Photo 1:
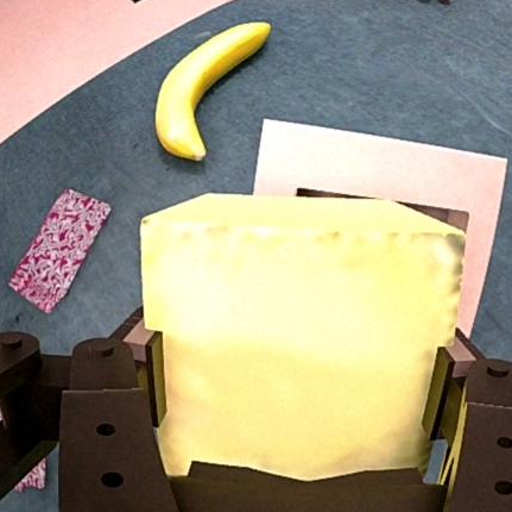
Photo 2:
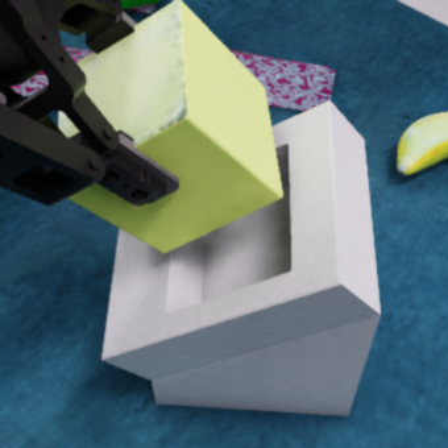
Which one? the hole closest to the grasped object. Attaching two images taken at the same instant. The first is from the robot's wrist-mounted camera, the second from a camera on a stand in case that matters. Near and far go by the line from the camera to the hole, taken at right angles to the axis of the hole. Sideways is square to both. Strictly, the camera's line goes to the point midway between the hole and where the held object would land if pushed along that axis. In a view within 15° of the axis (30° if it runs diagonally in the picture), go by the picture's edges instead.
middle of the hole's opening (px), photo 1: (370, 286)
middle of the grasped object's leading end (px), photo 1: (295, 287)
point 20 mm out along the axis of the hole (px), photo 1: (377, 304)
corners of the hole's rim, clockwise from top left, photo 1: (295, 185), (470, 211), (432, 368), (271, 351)
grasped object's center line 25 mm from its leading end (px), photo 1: (295, 310)
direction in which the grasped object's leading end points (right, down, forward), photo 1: [-0.03, -0.03, 1.00]
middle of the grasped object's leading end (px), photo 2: (216, 169)
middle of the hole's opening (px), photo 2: (227, 227)
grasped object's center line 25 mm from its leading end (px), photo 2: (184, 144)
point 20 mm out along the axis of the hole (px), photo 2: (201, 207)
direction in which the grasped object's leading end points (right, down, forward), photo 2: [0.49, 0.40, 0.77]
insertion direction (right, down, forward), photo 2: [0.52, 0.44, 0.73]
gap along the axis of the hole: 8.7 mm
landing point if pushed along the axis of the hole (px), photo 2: (227, 178)
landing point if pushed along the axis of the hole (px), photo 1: (296, 280)
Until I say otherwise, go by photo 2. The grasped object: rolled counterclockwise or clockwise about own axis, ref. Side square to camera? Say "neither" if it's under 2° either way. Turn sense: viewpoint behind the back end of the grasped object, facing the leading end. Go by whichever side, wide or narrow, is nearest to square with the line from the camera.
clockwise
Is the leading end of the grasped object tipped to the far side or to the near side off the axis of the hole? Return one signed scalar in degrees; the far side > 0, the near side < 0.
+3
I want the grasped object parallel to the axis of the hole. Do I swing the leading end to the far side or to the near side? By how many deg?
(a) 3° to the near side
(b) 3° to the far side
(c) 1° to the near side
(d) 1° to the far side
a
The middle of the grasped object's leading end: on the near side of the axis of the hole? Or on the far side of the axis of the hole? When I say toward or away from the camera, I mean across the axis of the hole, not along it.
far side
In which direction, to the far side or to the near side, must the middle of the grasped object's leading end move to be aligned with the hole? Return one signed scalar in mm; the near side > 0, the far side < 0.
+23.5
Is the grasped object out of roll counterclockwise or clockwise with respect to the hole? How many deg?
6° counterclockwise
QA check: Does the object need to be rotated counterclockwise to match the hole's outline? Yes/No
No
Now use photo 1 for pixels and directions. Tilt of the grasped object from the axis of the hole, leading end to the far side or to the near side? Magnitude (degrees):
1° to the far side
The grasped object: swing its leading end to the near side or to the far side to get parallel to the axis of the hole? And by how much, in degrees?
1° to the near side
